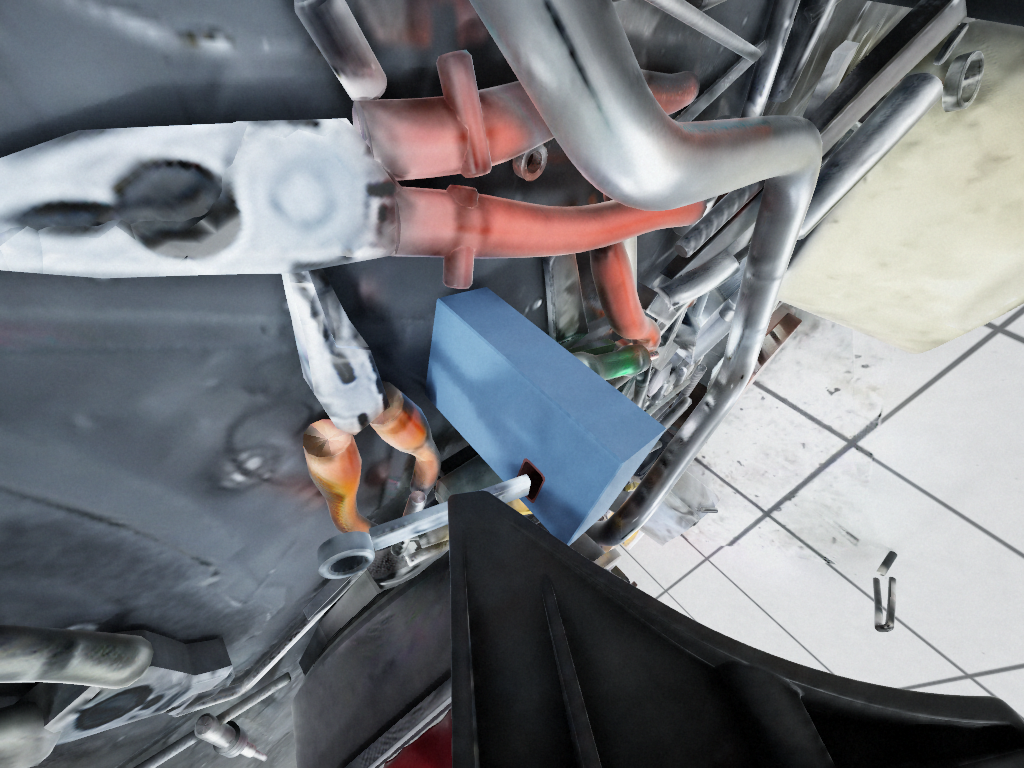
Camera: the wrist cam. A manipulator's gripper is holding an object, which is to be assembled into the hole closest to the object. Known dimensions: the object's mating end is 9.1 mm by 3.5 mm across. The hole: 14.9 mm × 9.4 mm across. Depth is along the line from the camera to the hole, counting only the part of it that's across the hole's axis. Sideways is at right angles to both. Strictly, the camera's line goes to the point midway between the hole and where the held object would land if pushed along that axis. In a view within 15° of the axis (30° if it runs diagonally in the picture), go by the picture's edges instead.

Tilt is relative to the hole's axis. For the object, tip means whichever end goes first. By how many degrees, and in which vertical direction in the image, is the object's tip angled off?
13° down
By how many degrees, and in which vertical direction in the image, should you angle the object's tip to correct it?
13° up
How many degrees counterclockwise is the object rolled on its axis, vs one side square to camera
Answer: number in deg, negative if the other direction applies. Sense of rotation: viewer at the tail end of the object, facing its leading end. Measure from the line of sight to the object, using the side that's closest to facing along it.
28
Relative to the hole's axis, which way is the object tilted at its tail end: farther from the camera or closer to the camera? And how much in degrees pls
16 degrees farther
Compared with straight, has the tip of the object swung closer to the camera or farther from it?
closer
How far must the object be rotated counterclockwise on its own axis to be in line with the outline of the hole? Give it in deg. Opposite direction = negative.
-3
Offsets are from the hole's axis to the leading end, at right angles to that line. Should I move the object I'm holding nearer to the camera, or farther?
I should move it farther.
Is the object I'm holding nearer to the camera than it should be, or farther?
It's nearer than it should be.
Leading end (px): (527, 484)
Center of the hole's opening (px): (529, 481)
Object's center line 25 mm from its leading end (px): (456, 510)
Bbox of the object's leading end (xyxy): [523, 472, 530, 495]
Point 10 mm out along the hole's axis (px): (509, 494)
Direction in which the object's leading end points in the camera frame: [0.91, -0.24, 0.33]
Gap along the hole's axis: 6.7 mm
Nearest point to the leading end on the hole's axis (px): (516, 490)
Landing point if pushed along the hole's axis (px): (540, 475)
